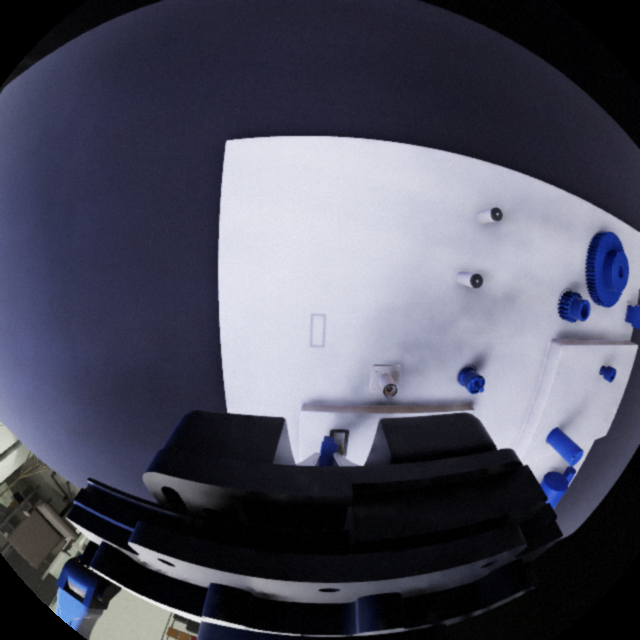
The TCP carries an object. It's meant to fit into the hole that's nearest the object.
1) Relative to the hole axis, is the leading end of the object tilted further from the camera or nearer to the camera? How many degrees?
8° further
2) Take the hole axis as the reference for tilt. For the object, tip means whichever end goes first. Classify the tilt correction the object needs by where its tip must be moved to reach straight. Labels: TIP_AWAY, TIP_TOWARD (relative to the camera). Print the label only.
TIP_TOWARD
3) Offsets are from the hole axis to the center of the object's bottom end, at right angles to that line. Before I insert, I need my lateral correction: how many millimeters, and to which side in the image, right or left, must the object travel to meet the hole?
7.6 mm, right
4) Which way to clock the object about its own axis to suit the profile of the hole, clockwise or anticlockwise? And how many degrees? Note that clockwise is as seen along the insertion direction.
8° anticlockwise
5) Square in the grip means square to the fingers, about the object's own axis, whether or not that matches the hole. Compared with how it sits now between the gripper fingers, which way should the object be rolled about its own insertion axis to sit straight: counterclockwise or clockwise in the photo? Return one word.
counterclockwise
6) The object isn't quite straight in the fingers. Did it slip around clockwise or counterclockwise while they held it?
It slipped around clockwise, 10 degrees.
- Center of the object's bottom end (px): (326, 448)
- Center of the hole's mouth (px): (338, 444)
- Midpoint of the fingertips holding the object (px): (325, 458)
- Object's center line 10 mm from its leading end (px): (326, 457)
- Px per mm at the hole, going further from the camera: 1.2
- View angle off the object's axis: 33°
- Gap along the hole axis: 4.7 mm
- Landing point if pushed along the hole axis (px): (326, 443)
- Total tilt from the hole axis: 8°
